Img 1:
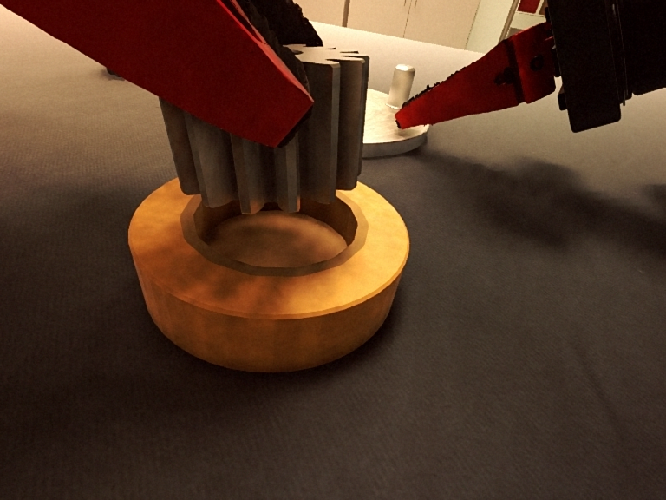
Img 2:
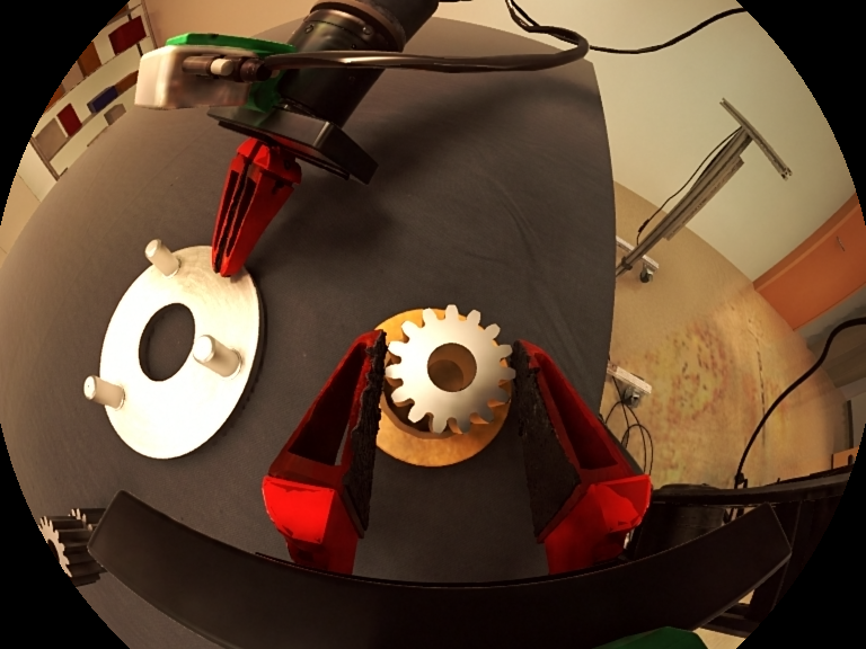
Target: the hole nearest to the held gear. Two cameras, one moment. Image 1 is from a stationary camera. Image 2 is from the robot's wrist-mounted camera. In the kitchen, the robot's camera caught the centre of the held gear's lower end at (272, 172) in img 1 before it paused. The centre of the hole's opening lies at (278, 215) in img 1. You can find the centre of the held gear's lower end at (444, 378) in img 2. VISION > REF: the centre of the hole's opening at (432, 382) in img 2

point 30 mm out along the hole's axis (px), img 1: (283, 99)
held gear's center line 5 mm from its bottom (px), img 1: (271, 151)
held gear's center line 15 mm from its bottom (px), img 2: (448, 372)
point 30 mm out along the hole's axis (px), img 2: (441, 362)
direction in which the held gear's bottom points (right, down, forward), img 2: [-0.06, 0.31, 0.95]
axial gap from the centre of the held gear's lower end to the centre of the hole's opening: 14 mm
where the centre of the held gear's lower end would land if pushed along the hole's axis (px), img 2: (439, 386)
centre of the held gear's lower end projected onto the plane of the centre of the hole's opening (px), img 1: (271, 221)
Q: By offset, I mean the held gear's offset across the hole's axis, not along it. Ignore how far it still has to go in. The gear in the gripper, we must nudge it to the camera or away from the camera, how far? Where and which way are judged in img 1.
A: Away from the camera, 3 mm.
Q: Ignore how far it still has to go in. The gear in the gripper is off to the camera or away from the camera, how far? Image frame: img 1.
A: To the camera, 3 mm.
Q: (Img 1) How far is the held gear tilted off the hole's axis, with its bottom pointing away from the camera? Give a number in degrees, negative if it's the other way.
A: -3
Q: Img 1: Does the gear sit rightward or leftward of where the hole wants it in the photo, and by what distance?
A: Leftward, 2 mm
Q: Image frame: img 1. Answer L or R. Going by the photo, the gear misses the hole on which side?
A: L
